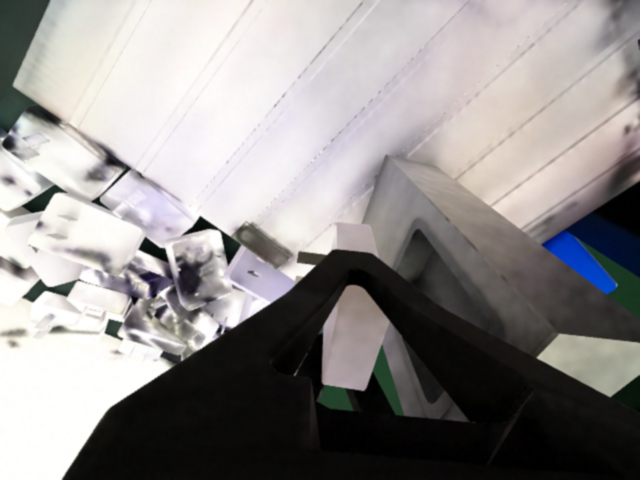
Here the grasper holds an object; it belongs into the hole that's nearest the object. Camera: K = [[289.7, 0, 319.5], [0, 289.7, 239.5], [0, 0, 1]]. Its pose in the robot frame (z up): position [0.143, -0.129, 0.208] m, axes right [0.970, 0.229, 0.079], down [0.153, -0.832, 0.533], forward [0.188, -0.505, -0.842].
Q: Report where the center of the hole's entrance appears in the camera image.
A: [422, 306]
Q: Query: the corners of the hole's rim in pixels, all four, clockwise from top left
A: [417, 225], [493, 328], [429, 409], [385, 294]
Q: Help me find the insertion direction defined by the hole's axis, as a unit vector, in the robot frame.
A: [1.00, 0.00, 0.00]
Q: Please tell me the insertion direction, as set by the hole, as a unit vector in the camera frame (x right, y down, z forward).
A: [0.97, 0.15, 0.19]
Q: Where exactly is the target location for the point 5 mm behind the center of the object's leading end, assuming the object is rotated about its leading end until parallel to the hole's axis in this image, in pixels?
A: [355, 296]
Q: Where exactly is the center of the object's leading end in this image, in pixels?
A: [367, 297]
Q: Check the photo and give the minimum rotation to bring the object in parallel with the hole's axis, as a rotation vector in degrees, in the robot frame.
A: [0, 7, -6]
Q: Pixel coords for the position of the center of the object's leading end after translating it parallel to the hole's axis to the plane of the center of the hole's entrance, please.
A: [422, 304]
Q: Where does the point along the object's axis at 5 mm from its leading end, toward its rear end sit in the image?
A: [354, 296]
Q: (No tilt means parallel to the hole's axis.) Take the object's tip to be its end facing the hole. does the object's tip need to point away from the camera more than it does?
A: yes
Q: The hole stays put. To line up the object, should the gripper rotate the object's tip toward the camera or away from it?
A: Rotate the tip 9.1° away from the camera.
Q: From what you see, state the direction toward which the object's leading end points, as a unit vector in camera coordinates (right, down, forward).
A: [0.99, 0.13, 0.03]
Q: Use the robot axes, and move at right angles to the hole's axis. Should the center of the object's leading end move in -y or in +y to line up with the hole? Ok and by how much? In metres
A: -y, 0.0003 m
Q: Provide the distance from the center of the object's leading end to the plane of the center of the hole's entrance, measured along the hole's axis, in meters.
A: 0.0230 m
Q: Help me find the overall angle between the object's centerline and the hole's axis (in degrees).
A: 9.1 degrees
